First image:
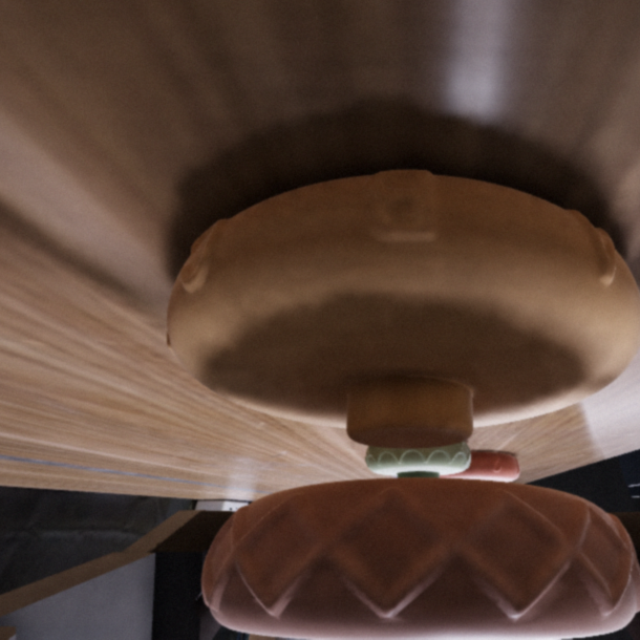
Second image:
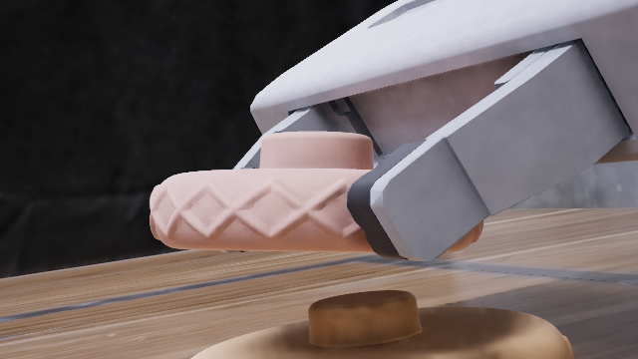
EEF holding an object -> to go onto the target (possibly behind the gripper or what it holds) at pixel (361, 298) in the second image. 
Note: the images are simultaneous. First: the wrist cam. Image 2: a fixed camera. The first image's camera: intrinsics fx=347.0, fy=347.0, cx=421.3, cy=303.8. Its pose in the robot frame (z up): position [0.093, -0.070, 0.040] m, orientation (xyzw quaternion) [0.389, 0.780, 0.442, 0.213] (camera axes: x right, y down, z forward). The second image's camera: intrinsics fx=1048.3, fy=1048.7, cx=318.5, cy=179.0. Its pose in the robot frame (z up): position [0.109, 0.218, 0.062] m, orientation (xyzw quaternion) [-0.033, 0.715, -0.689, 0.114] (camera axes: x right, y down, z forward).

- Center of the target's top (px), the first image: (410, 439)
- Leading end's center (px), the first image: (422, 516)
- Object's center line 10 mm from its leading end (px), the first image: (422, 576)
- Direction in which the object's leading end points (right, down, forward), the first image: [0.00, -0.77, 0.64]
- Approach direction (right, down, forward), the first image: [-0.01, -0.86, 0.52]
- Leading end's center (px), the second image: (315, 249)
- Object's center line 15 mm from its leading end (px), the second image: (316, 185)
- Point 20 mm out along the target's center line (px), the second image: (351, 214)
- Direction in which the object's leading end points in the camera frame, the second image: [-0.01, 1.00, -0.05]
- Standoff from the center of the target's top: 13 mm
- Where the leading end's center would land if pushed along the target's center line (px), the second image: (322, 307)
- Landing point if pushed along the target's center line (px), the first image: (421, 448)

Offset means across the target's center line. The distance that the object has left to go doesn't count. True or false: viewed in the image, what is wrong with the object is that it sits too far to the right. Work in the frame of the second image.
False

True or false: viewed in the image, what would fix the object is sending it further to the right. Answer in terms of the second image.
True

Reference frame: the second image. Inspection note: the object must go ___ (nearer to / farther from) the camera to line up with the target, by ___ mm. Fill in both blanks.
Farther from, 7 mm

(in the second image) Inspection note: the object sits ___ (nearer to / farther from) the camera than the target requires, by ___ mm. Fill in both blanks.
Nearer to, 7 mm

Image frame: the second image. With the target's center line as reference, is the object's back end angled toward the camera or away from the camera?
Away

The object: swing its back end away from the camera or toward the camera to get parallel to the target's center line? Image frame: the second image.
Toward

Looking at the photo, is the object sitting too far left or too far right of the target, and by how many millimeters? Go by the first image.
Too far right, 3 mm

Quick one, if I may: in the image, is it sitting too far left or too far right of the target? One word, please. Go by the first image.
right
